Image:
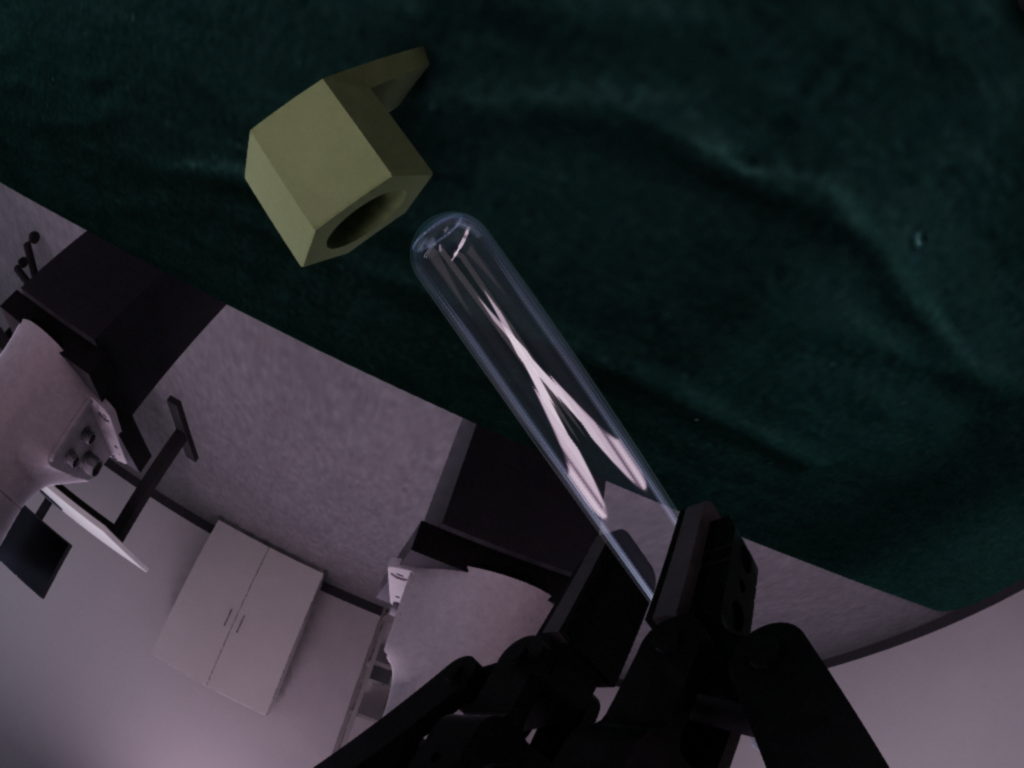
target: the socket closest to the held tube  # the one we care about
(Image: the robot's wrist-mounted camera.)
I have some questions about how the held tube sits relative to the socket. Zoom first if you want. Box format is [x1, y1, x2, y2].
[170, 20, 680, 530]
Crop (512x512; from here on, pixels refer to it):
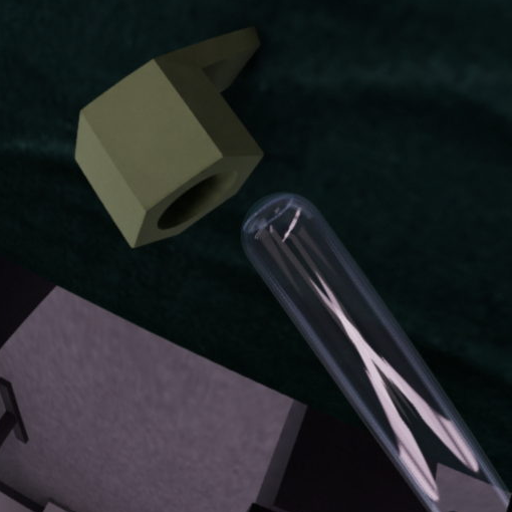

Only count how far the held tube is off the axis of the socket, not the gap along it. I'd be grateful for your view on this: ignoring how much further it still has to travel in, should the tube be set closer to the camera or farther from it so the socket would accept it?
farther

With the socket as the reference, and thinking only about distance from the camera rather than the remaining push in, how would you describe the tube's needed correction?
Further from the camera

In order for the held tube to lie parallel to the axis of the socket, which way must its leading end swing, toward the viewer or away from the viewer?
toward

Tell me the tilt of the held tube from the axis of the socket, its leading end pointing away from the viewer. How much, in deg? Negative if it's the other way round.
5
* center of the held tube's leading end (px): (259, 201)
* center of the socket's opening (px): (197, 200)
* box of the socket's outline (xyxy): [157, 170, 236, 229]
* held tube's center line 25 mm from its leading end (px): (323, 290)
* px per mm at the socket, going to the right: 4.2
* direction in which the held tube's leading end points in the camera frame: [-0.57, -0.81, -0.08]
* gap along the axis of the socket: 10.8 mm
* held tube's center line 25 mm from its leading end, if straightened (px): (323, 291)
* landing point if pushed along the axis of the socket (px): (233, 164)
